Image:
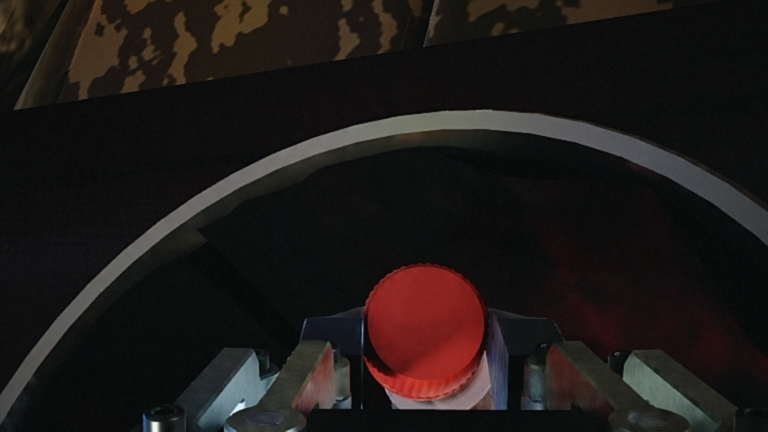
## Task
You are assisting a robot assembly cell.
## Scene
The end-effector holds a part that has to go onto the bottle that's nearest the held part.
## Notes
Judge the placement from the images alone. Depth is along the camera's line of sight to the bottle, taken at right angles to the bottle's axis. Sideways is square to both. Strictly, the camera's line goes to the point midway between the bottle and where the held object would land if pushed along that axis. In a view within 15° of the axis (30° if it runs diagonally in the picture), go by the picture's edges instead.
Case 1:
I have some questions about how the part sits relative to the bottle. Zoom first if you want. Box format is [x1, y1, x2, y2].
[290, 192, 530, 432]
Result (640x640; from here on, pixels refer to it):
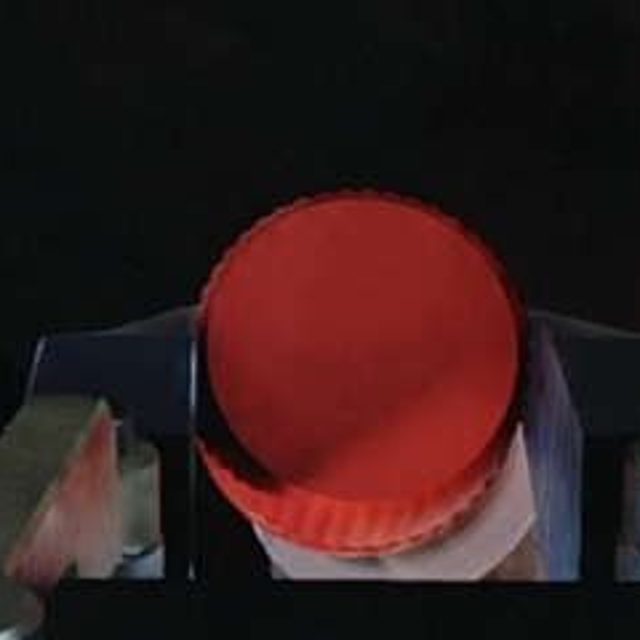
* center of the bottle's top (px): (394, 445)
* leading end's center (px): (351, 394)
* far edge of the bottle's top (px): (306, 341)
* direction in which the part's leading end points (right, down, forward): [-0.02, 0.36, 0.93]

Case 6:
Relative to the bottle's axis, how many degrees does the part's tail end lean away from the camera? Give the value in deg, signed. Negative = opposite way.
-25

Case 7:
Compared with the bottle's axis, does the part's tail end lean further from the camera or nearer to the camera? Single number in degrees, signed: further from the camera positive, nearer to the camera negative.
-25

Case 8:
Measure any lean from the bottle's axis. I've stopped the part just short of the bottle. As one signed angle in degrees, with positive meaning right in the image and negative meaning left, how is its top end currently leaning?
11°

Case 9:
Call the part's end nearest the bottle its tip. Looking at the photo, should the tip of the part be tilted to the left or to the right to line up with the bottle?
To the right.

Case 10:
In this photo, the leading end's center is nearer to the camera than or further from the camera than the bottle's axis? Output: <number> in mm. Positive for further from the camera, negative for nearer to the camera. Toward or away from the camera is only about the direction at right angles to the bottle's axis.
-0.3
